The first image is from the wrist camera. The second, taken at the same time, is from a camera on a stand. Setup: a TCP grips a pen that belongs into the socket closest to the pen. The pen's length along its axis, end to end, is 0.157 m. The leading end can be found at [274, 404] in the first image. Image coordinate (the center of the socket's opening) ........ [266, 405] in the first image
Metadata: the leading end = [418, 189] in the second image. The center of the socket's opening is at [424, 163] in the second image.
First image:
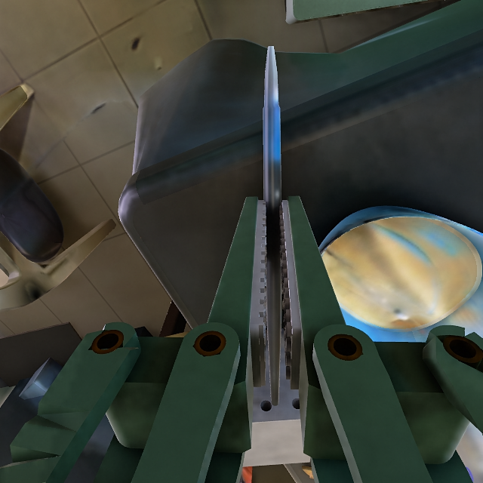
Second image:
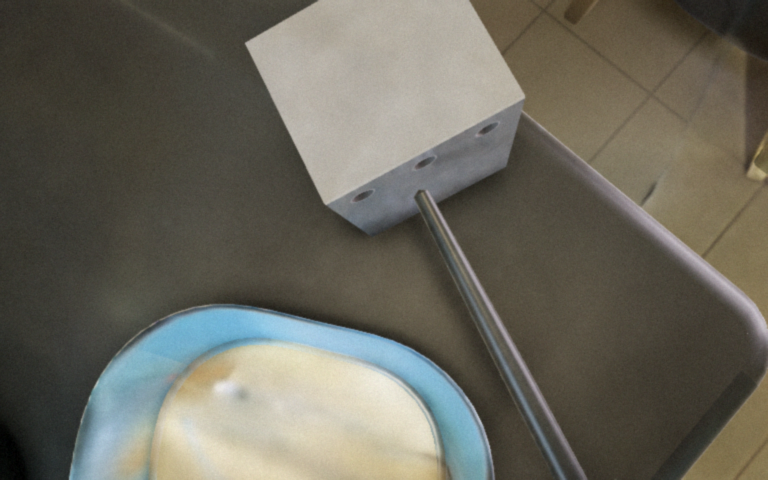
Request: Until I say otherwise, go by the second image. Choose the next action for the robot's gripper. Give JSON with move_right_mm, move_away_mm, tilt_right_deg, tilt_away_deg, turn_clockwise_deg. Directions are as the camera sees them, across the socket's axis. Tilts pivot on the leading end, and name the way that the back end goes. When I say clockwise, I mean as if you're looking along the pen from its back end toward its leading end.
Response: {"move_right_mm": 4.1, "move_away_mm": 2.9, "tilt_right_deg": 0, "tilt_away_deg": -11, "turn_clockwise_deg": 0}
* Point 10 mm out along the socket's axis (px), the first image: [266, 394]
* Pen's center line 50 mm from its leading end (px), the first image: [274, 319]
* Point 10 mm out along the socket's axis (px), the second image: [444, 200]
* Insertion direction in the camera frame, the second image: [-0.45, -0.88, 0.17]
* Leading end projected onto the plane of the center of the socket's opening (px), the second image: [407, 168]
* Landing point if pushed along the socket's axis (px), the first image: [274, 410]
